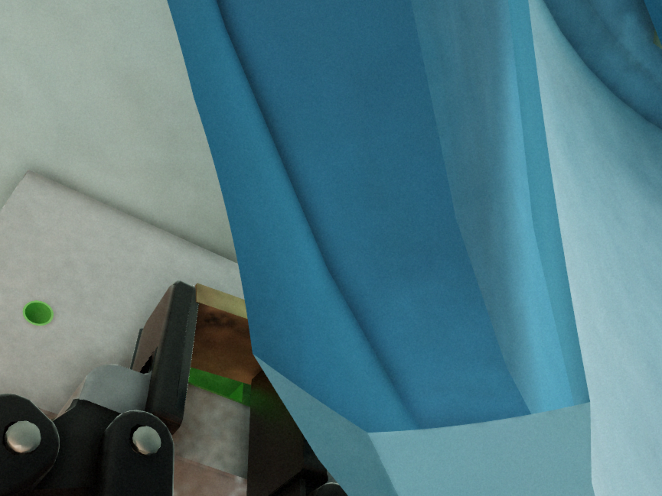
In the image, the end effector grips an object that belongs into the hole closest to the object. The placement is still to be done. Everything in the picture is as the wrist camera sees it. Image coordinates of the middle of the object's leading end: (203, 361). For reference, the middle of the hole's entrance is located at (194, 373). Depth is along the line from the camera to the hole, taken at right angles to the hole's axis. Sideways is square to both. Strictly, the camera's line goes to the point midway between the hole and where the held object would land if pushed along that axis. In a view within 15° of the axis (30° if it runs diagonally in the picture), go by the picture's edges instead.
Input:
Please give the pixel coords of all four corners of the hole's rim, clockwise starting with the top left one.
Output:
(146, 344), (243, 382), (241, 402), (141, 363)

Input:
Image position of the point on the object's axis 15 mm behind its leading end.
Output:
(231, 331)

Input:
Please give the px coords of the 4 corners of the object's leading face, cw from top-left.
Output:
(155, 338), (249, 367), (250, 384), (153, 356)

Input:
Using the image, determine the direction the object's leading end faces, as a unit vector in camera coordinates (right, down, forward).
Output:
[-0.47, 0.62, 0.63]

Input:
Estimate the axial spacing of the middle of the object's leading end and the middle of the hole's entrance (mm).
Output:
3.8

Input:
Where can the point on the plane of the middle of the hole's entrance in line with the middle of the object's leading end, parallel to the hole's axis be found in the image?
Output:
(197, 369)

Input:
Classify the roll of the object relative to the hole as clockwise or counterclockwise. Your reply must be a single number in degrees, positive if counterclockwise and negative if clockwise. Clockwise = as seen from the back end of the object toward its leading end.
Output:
7

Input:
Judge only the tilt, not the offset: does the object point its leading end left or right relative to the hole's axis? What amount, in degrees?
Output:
1° left

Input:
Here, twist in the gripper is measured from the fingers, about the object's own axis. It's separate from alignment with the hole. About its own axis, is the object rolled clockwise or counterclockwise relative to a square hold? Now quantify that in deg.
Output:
7° counterclockwise

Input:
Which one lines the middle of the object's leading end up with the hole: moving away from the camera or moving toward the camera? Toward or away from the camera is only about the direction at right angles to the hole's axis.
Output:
toward

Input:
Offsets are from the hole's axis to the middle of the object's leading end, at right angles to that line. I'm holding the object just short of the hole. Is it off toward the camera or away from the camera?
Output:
It's off away from the camera.
